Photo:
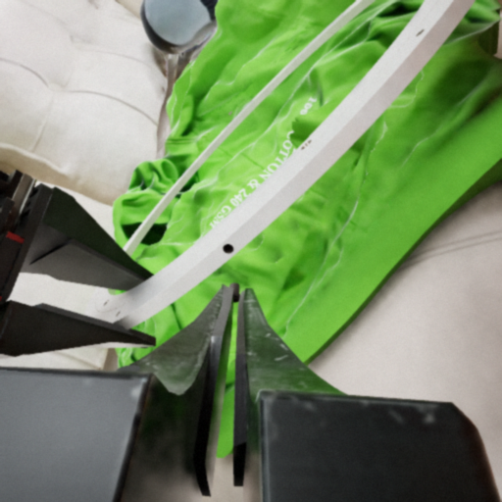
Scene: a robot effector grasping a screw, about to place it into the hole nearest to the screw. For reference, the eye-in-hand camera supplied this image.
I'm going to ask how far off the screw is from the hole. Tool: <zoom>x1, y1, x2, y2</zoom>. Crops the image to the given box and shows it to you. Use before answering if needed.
<zoom>190, 210, 290, 310</zoom>
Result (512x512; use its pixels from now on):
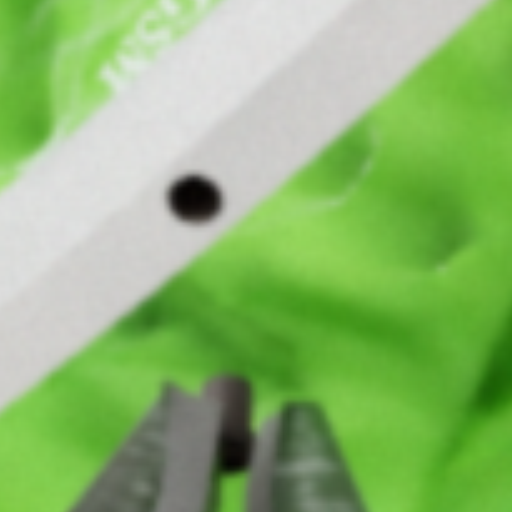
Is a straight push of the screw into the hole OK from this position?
No. Swing the screw's tail end 5 degrees left and 9 degrees to the near side, pivoting on its leading end. Move the screw 4.9 mm left and 11.6 mm to the near side. Then push it straight in.
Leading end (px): x=227, y=392
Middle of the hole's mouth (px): x=195, y=200
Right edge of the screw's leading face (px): x=253, y=394
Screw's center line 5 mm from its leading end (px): x=226, y=438
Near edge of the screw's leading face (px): x=230, y=373
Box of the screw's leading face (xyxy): [200, 373, 253, 411]
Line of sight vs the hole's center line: 30 degrees
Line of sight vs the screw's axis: 45 degrees
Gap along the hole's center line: 9.1 mm
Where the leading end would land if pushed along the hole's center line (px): x=235, y=329
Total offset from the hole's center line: 12.6 mm
